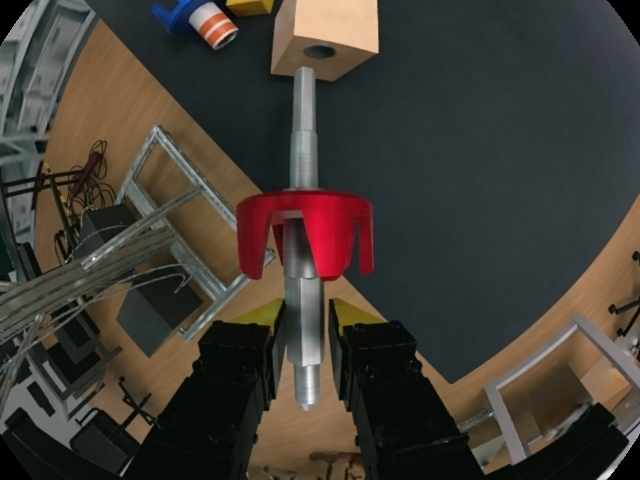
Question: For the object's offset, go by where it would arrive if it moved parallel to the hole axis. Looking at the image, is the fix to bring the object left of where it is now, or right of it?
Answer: The fix is to bring it right.
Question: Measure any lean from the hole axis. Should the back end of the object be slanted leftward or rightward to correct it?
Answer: It should be slanted leftward.
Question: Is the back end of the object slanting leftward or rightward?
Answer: It slants rightward.
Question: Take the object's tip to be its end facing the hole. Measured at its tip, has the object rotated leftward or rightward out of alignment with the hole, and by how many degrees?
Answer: Leftward, 2°
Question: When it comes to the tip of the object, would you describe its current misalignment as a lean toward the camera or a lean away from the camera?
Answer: Away
